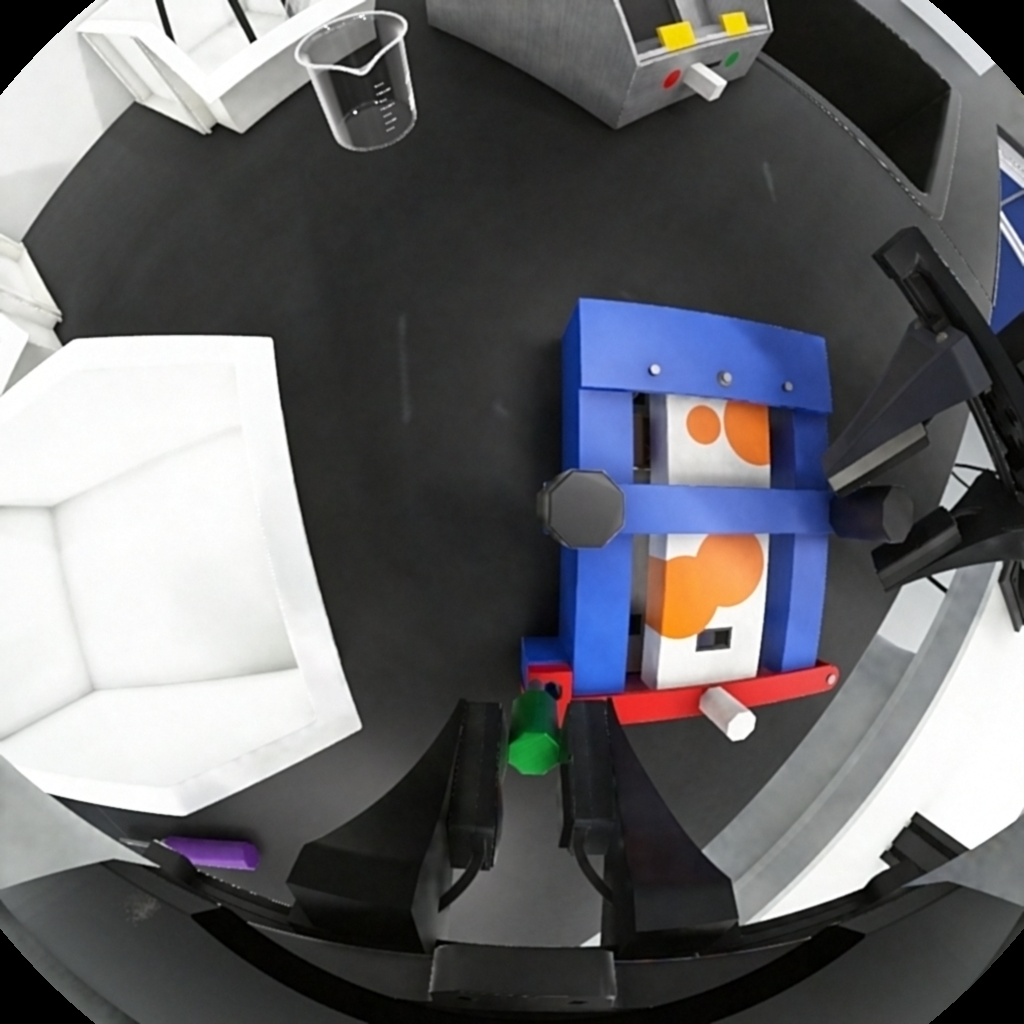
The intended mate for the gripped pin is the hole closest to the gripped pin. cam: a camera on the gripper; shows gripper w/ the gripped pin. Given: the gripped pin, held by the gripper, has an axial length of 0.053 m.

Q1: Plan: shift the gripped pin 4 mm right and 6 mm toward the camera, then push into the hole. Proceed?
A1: No. That move goes the wrong way. Tilt the gripped pin's tail end 5.8° right, pivoting on its leading end. Move the gripped pin 4 mm right and 6 mm away from the camera. Then slide it straight in.
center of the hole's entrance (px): (550, 692)
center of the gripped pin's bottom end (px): (535, 681)
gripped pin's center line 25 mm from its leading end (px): (535, 709)
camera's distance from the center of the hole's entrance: 17.5 cm
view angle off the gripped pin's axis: 22.3°
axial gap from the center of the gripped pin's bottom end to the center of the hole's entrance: 1 mm
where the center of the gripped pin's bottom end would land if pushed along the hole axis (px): (535, 680)
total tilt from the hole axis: 6.0°
